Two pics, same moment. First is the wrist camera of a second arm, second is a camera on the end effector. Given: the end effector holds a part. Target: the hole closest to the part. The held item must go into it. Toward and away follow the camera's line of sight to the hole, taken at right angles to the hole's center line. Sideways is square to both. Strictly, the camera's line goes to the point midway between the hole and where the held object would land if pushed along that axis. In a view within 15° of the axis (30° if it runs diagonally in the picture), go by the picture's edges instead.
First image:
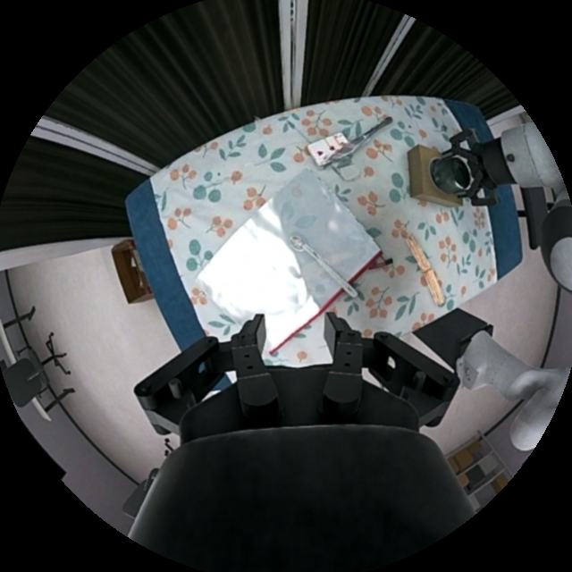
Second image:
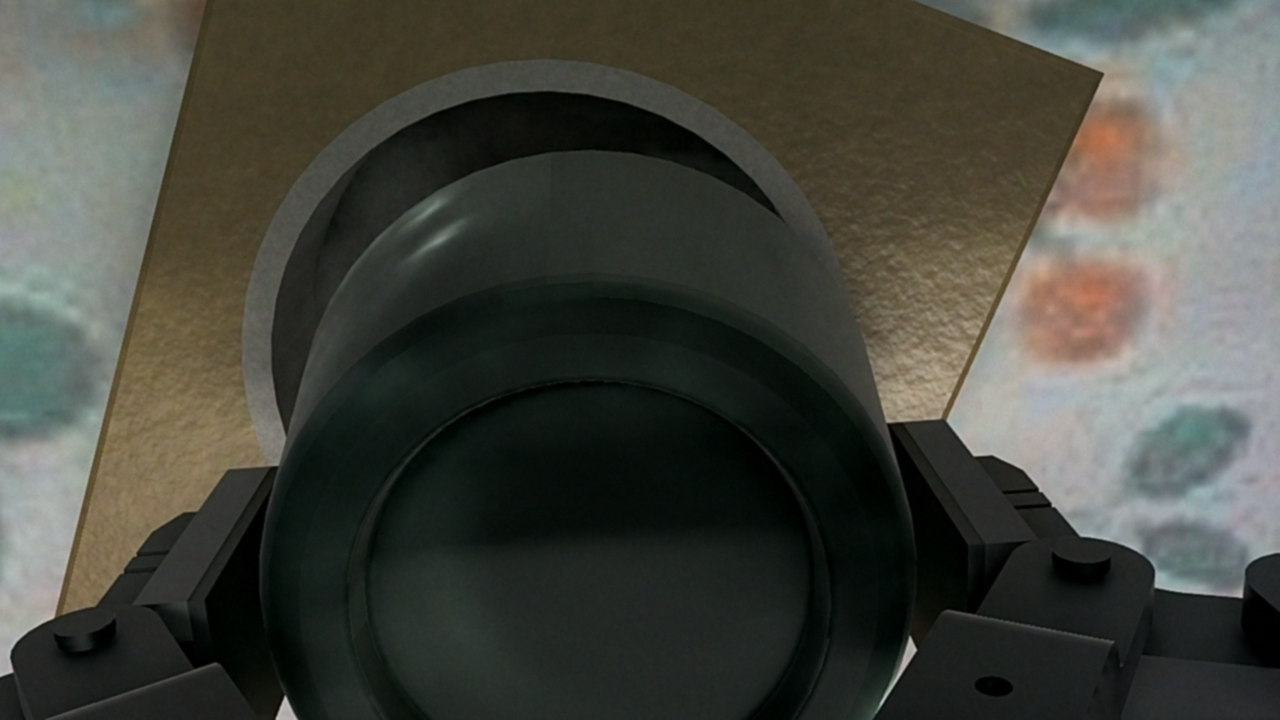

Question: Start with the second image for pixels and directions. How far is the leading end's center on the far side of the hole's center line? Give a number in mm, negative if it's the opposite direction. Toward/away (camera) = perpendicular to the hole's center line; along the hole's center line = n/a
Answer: 5

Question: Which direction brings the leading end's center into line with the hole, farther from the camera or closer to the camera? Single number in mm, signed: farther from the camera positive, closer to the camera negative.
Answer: -5

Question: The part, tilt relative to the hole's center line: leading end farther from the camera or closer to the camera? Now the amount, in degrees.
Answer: 2° farther

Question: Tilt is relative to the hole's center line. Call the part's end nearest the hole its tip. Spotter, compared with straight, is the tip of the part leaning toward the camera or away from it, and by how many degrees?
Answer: Away from the camera, 2°

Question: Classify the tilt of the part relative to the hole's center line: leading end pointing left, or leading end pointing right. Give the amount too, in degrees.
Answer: 1° left

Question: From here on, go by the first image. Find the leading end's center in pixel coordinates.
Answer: [445, 176]

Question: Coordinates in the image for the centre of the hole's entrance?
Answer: [443, 175]

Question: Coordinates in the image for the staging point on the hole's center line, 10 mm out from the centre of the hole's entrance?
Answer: [446, 174]

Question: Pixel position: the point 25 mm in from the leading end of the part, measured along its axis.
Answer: [453, 174]

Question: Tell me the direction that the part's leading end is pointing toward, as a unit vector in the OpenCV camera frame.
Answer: [-0.01, -0.23, 0.97]

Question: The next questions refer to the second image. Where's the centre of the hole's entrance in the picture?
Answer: [549, 371]

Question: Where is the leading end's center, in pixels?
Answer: [590, 439]

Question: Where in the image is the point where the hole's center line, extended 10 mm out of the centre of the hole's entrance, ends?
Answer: [546, 395]

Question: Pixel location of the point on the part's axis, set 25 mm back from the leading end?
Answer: [591, 511]

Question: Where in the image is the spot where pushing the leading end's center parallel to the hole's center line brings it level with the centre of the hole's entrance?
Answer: [592, 409]

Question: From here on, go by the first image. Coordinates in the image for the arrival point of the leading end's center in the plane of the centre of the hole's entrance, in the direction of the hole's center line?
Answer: [442, 178]

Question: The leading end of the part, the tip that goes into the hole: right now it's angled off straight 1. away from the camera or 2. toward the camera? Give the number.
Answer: 2

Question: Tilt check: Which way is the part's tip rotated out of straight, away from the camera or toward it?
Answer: The tip is rotated 2° toward the camera.

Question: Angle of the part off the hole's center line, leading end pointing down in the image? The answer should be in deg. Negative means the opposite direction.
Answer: -1

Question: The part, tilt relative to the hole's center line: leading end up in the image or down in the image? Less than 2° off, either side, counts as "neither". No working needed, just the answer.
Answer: neither
